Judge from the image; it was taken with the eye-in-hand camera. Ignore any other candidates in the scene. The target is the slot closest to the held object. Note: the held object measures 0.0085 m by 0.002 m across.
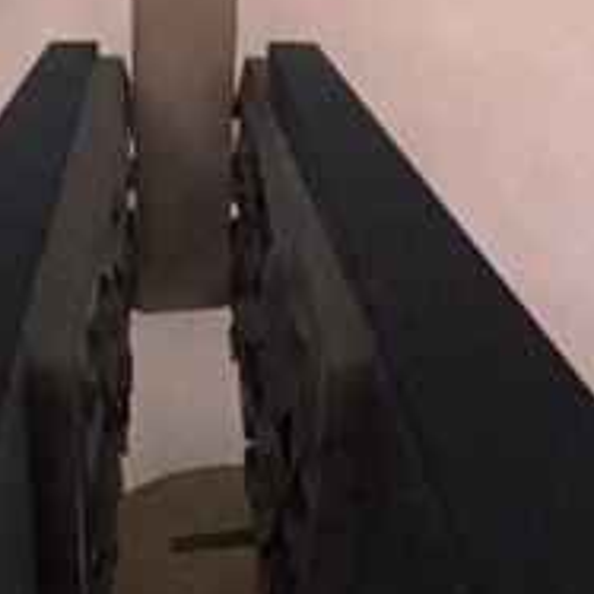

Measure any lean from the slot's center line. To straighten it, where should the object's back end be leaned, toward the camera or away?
It should be leaned away from the camera.
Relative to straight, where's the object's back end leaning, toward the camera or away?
It's leaning toward the camera.
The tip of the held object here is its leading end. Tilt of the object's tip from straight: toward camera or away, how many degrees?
Away, 2°
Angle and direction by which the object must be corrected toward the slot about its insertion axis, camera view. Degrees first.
8° clockwise
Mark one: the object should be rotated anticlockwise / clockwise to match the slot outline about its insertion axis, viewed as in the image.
clockwise
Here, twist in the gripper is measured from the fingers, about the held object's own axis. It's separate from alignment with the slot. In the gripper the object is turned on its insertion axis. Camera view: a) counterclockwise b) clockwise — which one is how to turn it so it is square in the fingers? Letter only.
b
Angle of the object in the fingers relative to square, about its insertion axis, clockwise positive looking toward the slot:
-8°
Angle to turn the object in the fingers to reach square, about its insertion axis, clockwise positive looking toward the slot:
+8°
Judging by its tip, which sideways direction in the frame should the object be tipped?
Right
